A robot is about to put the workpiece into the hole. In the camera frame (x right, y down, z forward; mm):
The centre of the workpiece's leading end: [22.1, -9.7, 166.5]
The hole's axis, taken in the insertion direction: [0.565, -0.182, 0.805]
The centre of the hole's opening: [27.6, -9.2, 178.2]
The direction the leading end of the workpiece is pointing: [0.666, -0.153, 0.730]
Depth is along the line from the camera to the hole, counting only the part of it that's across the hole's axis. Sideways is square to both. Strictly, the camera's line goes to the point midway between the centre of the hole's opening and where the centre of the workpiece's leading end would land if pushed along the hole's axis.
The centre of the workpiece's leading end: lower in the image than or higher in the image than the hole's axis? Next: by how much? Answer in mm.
2.2 mm higher
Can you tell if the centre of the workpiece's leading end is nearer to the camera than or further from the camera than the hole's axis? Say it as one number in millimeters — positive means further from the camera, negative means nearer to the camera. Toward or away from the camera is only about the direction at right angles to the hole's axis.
-2.9
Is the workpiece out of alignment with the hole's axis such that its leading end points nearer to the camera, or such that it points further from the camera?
Nearer
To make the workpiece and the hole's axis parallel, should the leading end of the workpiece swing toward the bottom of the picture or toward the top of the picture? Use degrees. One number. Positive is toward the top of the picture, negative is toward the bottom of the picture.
3.2
